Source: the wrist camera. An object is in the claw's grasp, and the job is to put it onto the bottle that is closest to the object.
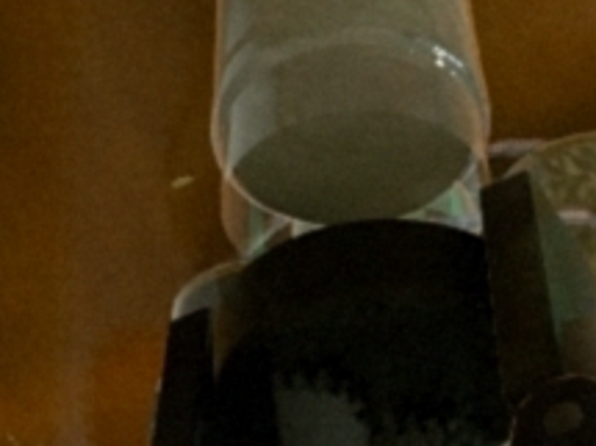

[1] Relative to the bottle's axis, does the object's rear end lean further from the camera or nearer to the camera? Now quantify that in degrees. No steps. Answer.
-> 0°
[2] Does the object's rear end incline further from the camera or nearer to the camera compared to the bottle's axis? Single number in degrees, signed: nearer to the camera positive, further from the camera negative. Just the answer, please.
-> 0
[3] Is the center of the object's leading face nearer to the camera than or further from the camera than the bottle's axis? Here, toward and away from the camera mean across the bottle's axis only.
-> further
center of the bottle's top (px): (351, 146)
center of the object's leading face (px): (375, 323)
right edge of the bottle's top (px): (474, 137)
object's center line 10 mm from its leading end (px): (381, 383)
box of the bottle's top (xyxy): [230, 55, 472, 226]
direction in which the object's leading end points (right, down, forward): [-0.01, -0.75, 0.66]
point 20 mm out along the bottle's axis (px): (358, 244)
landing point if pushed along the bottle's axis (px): (362, 158)
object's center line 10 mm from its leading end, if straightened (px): (380, 383)
